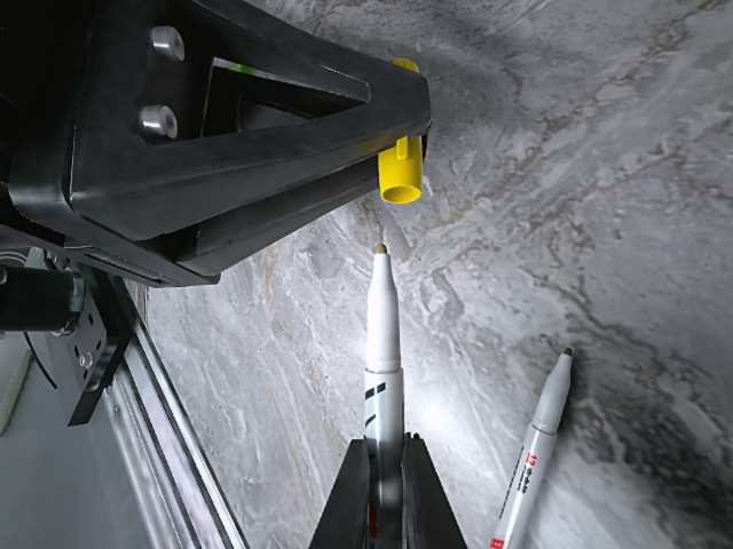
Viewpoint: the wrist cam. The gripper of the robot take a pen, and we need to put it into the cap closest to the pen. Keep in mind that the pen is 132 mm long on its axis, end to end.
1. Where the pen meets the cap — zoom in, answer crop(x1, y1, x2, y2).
crop(270, 110, 520, 360)
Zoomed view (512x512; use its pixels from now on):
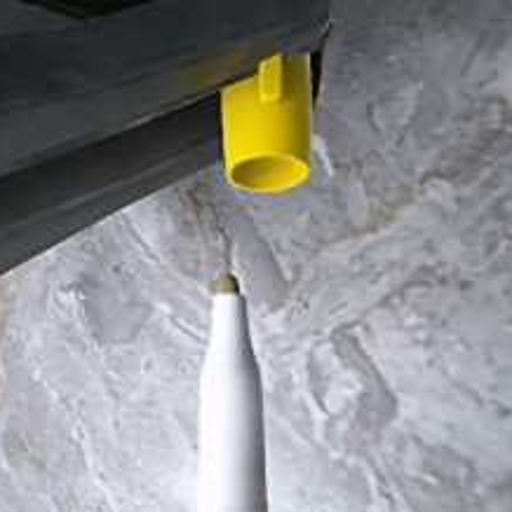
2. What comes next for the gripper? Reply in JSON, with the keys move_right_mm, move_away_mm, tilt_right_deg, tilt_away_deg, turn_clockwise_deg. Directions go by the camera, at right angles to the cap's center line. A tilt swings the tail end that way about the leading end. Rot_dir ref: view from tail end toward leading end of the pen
{"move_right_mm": 5.2, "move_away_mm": 0.2, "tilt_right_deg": 0, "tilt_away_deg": -12, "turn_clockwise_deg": 0}
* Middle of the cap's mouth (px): (268,174)
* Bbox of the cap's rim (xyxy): [231, 156, 304, 190]
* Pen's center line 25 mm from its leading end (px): (232,470)
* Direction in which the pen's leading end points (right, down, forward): [-0.01, -1.00, 0.03]
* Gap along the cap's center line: 14 mm
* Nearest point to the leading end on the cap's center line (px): (270,273)
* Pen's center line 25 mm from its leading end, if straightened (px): (231,472)
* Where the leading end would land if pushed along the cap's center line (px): (228,174)
